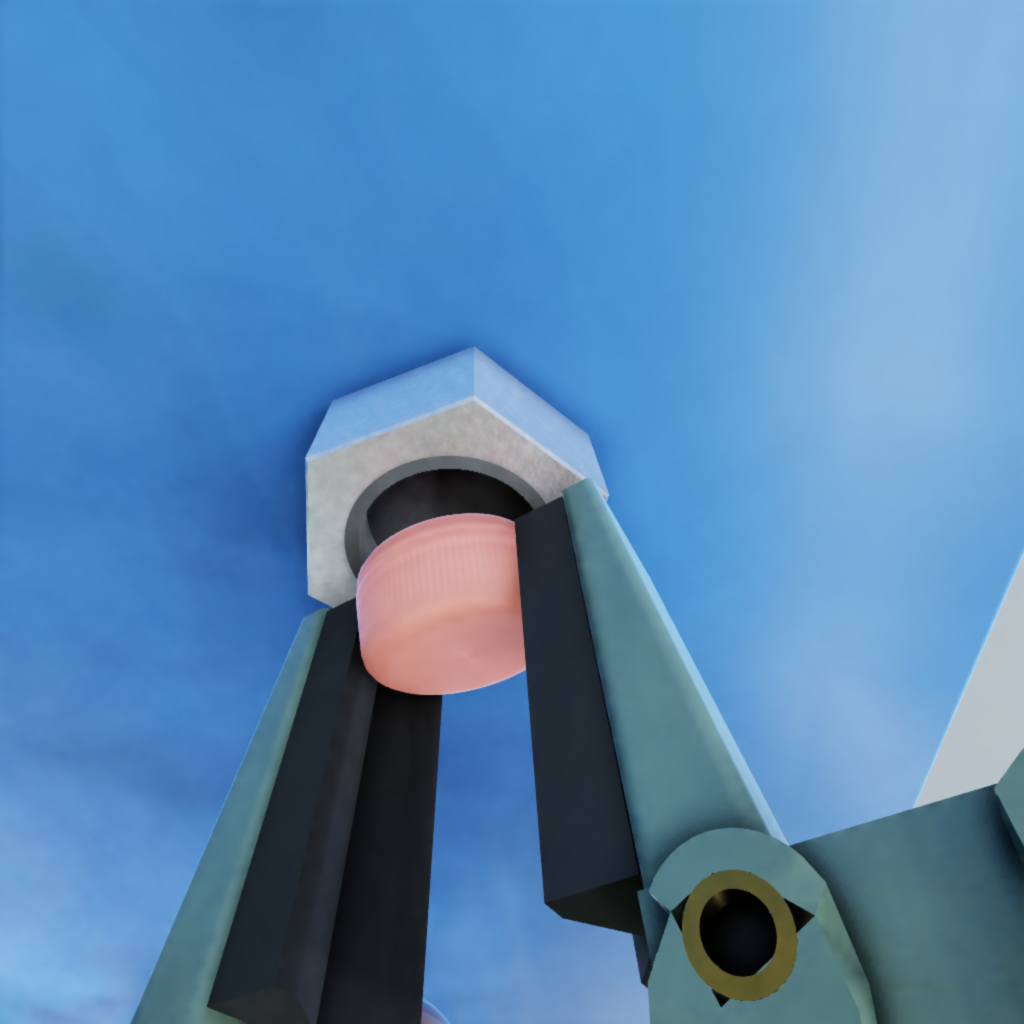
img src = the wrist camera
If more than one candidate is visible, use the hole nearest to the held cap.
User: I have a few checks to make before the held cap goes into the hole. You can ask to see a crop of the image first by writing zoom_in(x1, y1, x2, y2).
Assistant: zoom_in(330, 350, 650, 670)
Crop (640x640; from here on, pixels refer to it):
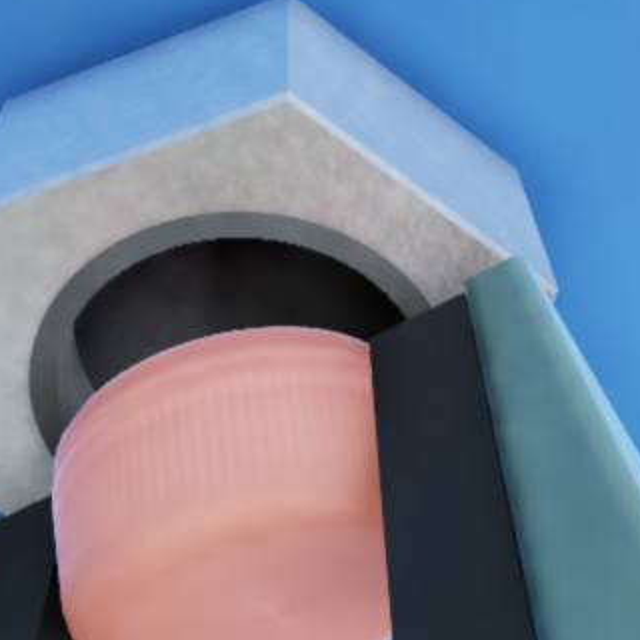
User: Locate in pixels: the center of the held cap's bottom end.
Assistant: [240, 433]
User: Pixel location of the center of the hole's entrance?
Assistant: [244, 397]
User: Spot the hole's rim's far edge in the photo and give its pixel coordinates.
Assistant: [237, 532]
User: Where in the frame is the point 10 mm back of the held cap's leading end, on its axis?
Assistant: [265, 550]
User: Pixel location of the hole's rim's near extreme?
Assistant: [252, 237]
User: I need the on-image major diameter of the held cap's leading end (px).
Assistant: 368 px
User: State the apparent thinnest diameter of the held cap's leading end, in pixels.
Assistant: 201 px
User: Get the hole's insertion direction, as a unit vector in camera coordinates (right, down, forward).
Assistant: [-0.05, -0.56, 0.83]
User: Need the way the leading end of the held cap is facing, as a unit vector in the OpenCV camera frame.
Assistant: [-0.24, -0.77, 0.59]
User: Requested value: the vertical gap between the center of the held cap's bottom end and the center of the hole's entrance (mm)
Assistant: 7.2 mm
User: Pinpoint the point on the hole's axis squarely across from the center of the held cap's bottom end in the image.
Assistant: [241, 454]
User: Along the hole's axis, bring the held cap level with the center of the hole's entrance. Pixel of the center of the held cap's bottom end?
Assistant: [243, 376]
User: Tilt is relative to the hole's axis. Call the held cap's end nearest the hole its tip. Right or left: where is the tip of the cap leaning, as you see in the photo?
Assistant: left
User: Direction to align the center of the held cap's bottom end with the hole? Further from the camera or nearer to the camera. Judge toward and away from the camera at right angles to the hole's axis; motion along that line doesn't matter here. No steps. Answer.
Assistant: Further
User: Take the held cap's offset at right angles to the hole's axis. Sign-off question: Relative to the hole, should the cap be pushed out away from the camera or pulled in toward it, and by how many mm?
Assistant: Out away from the camera, 2.1 mm
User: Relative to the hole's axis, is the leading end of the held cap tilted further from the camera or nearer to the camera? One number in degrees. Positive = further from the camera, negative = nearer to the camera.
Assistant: -17
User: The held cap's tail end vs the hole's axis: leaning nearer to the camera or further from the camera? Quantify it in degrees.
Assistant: Further, 17°
